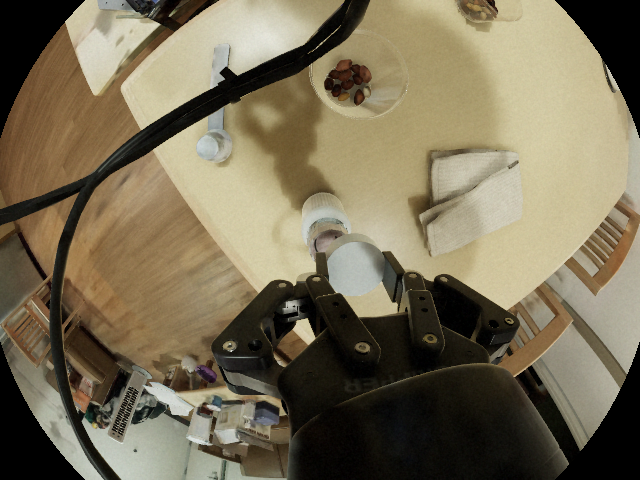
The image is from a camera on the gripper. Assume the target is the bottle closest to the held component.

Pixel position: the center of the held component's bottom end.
(352, 260)

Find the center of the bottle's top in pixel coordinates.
(331, 249)

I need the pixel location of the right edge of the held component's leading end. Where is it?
(380, 252)

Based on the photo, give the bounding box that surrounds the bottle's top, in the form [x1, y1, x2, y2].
[308, 229, 352, 267]

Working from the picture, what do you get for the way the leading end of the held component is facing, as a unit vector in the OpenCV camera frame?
[-0.02, -0.35, 0.94]

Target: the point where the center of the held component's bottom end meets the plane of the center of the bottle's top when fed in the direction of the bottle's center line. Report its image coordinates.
(347, 244)

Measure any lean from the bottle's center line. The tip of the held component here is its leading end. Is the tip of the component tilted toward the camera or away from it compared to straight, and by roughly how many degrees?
Away from the camera, 7°

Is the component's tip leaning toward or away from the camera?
It's leaning away from the camera.
